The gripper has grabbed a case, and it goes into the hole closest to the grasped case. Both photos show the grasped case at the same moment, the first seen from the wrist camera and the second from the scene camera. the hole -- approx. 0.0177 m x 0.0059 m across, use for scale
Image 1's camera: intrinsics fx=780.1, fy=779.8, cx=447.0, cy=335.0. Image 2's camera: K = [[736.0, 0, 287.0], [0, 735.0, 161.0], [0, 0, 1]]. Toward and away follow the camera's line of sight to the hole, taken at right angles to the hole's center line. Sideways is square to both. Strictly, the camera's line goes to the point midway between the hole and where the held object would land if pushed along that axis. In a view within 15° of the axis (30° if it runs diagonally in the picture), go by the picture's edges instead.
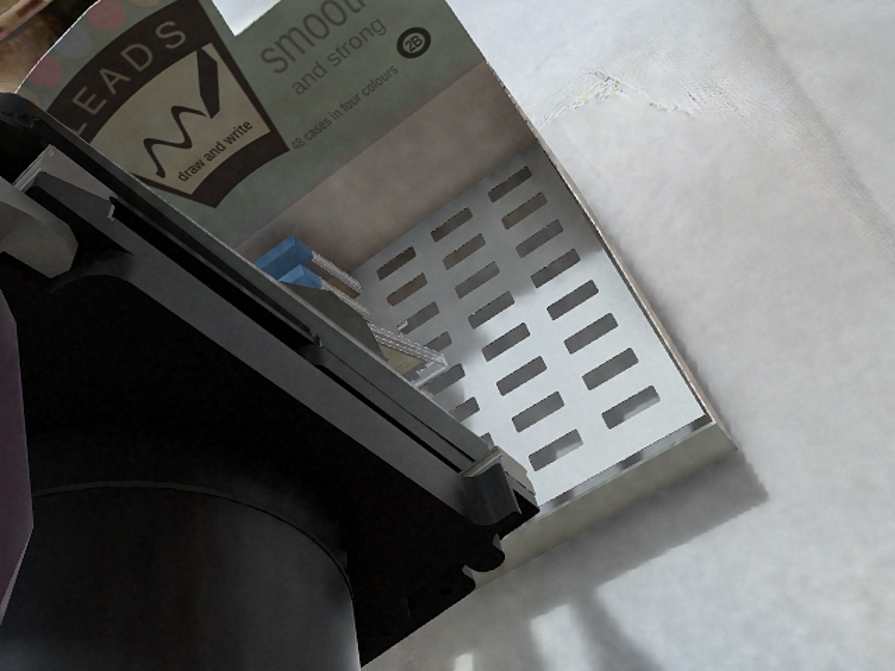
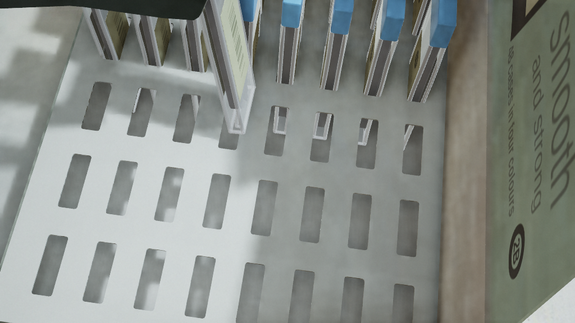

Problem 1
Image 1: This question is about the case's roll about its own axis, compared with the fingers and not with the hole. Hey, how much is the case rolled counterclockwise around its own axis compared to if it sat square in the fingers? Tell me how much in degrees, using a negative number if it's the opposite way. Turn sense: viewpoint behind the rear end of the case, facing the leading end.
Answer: -7
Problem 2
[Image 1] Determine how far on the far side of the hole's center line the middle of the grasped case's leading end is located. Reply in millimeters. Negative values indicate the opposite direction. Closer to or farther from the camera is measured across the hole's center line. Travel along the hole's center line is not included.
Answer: 3.8
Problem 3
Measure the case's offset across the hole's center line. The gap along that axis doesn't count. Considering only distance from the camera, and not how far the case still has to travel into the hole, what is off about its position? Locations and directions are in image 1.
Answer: It is too far from the camera
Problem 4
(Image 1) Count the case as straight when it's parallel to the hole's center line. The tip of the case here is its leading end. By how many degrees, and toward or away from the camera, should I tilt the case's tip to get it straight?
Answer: 5 degrees, toward the camera.
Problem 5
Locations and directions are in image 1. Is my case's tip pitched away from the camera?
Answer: Yes.
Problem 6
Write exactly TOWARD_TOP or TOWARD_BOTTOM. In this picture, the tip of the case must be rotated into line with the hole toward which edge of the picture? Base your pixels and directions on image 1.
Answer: TOWARD_BOTTOM
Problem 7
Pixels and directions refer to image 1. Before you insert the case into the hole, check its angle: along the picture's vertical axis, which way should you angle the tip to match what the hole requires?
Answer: Down
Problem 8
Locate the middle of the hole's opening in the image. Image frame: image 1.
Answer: (442,382)
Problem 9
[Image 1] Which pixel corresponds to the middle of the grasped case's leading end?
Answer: (425,374)
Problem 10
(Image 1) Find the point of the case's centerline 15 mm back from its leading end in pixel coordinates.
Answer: (402,365)
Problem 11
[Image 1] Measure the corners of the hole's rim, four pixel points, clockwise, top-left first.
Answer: (419,388), (460,361), (466,375), (424,402)
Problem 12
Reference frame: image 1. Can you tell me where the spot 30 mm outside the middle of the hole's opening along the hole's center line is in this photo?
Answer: (394,351)
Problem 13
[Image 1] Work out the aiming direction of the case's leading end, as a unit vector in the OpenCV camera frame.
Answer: [0.49, 0.23, 0.84]
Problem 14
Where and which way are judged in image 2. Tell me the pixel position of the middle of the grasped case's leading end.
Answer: (242,110)
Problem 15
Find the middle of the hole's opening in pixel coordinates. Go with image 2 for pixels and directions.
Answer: (231,124)
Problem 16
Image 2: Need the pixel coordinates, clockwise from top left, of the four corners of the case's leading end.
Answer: (239,85), (256,87), (245,135), (227,134)
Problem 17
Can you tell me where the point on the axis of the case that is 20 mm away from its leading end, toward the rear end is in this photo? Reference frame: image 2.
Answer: (233,69)
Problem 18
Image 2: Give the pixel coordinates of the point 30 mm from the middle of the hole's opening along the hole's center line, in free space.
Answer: (229,69)
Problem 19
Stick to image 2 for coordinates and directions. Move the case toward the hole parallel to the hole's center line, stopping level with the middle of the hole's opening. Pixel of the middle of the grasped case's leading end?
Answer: (242,118)
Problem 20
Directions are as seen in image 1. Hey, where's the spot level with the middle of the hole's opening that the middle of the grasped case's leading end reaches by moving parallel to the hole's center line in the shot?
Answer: (433,378)
